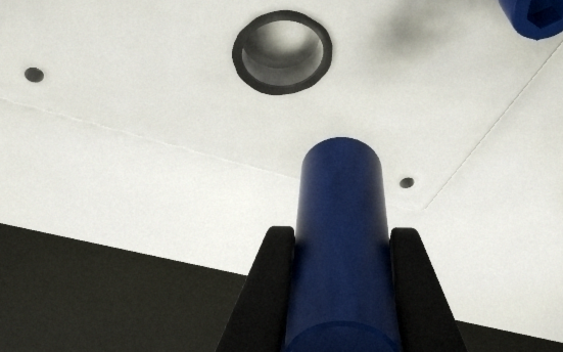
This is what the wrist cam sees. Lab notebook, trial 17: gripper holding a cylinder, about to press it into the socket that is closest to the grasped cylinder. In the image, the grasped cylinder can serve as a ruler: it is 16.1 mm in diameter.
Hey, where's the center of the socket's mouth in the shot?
[283, 55]
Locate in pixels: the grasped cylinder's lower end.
[341, 170]
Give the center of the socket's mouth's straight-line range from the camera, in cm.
14.3 cm
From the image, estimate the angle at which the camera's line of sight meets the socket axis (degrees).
35°
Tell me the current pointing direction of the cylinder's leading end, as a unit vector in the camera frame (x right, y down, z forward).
[0.04, -0.46, 0.89]
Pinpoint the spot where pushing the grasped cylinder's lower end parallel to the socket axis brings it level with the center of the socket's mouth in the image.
[328, 105]
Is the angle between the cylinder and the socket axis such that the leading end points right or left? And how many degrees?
Right, 6°
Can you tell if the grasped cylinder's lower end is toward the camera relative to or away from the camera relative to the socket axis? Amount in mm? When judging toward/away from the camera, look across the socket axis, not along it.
Away, 15.5 mm
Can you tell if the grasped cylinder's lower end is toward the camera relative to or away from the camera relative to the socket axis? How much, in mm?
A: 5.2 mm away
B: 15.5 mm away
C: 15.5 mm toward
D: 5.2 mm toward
B
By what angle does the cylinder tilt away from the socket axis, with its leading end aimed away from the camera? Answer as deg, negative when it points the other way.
13
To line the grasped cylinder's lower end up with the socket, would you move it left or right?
Left
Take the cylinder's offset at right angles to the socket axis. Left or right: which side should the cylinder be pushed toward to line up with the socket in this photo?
left
